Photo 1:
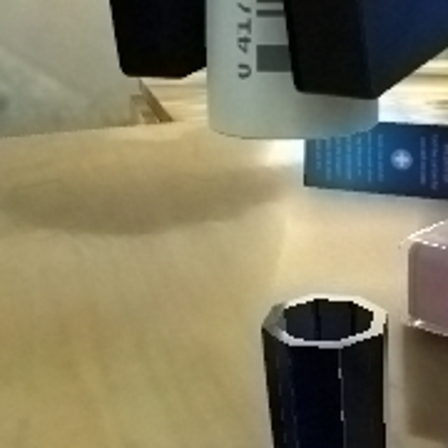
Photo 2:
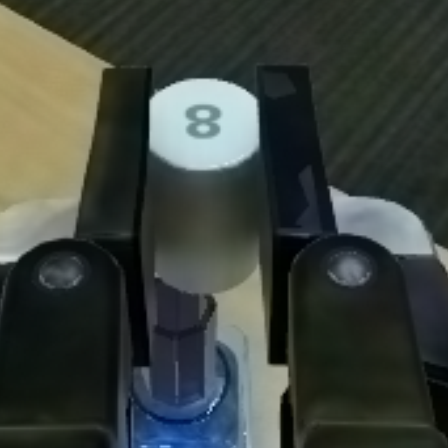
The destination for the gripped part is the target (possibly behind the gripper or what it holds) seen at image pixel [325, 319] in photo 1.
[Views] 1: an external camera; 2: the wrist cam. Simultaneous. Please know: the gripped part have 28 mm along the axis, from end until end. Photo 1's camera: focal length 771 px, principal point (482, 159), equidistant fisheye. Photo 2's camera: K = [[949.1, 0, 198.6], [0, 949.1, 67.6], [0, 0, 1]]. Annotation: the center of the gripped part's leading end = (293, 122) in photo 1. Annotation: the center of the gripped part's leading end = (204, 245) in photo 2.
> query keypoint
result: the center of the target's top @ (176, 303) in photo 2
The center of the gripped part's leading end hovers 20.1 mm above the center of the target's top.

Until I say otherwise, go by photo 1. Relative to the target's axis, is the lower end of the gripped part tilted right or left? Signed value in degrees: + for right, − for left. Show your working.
Lower end at (293, 122)
10 mm back along its center line: (292, 25)
If it were straight, that would be at (292, 25)
The difference has a component of 0.6 px left
At about 9.83 px/mm, that's 0.6 / 9.83 = 0.1 mm
Its top leans asin(0.1 / 10) = 1° that way, so its lower end points right
Answer: 1

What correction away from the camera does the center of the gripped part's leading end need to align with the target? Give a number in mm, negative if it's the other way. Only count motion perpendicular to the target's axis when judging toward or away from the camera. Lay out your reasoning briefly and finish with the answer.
Photo 1: lower end at (293, 122), target at (325, 319)
Photo 2: lower end at (204, 245), target at (176, 303)
Let g be the gap along the axis, d the offset away from photo 1's camera, and s the offset to the right in photo 1
s ≈ -2.6 mm
In photo 1 it looks 20.1 mm out along the axis: 0.9 g + 0.43 d + 0.01 s = 20.1
In photo 2 it looks 8.4 mm out along the axis: 0.53 g - 0.72 d - 0.45 s = 8.4
Solving: g = 20.1 mm, d = 4.7 mm
Answer: -4.7

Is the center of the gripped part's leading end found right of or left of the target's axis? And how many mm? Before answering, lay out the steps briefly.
Lower end at (293, 122), target at (325, 319)
Gap along the axis ≈ 20.1 mm
Pushed straight on, it lands at (300, 302)
Its miss has a component of 23.6 px left
Scale that way ≈ 9.22 px/mm
Offset = 23.6 / 9.22 = 2.6 mm
Answer: Left, 2.6 mm
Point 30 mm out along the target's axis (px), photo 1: (318, 29)
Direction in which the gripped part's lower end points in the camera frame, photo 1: [-0.03, 0.97, 0.24]
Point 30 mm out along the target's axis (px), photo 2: (171, 192)
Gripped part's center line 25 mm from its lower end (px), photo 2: (203, 133)
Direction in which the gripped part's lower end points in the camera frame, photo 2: [0.01, 0.72, 0.69]
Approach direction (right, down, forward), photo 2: [0.01, 0.72, 0.70]
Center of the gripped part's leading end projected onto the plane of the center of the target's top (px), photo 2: (204, 315)
